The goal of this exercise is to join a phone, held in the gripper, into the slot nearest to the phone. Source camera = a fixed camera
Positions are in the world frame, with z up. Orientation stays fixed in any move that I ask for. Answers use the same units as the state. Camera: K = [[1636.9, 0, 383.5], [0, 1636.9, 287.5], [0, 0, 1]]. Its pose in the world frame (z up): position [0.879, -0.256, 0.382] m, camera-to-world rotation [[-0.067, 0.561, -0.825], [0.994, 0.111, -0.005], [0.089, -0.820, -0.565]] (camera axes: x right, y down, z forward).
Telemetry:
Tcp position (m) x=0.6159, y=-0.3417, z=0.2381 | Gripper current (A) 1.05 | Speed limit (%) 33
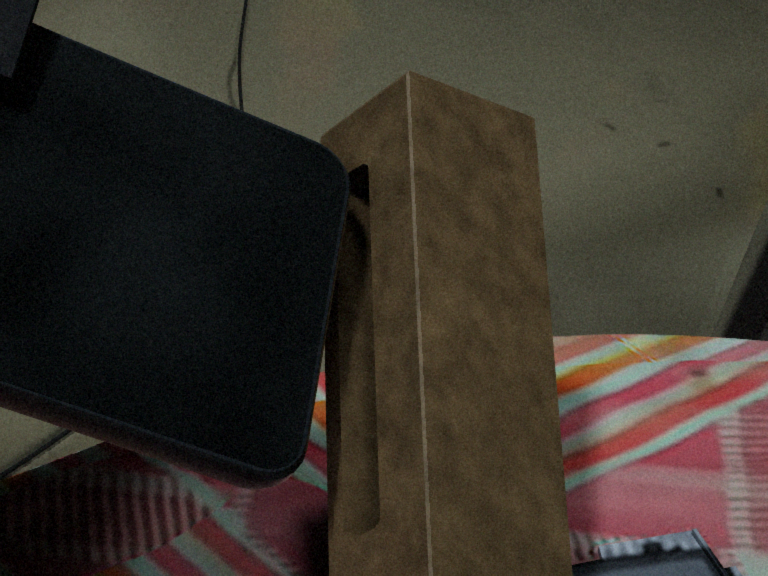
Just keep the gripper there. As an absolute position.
x=0.6159, y=-0.3417, z=0.2381
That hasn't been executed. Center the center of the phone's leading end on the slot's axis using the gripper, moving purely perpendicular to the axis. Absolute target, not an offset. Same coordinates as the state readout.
x=0.6162, y=-0.3429, z=0.2356
